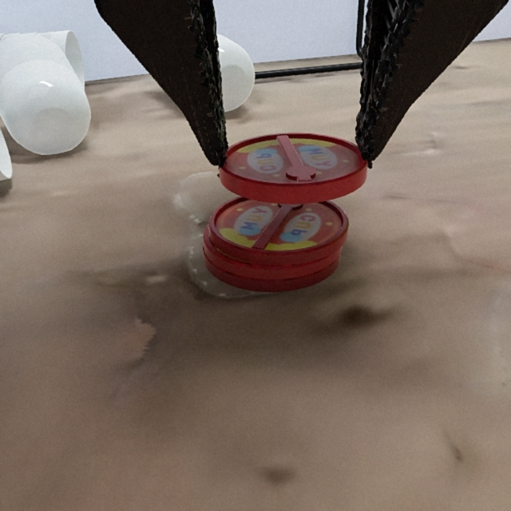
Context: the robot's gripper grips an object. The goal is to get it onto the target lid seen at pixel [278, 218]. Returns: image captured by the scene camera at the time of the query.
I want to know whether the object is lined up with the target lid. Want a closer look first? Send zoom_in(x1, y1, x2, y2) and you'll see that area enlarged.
zoom_in(80, 60, 370, 350)
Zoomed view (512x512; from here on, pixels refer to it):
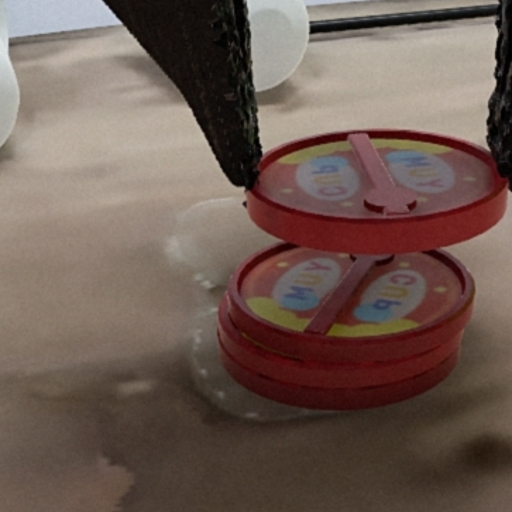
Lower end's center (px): (375, 200)
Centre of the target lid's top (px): (350, 279)
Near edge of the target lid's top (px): (348, 342)
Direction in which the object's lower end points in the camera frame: [0.03, 0.87, 0.50]
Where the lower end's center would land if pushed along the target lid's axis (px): (375, 280)
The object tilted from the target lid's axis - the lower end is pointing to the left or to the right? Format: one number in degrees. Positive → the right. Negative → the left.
1
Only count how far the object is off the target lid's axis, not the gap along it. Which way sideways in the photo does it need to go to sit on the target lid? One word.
left
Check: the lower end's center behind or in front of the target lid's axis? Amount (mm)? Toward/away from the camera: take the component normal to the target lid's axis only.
0 mm
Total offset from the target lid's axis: 5 mm
